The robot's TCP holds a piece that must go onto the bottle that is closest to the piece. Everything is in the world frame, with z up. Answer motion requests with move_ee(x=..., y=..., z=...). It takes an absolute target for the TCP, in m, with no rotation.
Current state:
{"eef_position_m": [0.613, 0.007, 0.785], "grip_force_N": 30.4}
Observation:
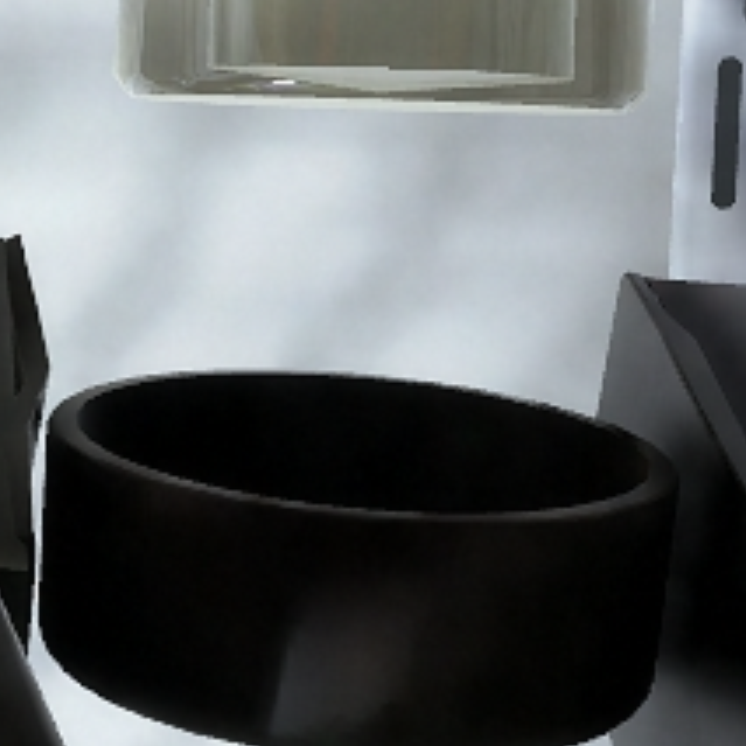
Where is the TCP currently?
[0.613, 0.007, 0.785]
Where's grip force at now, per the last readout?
30.4 N
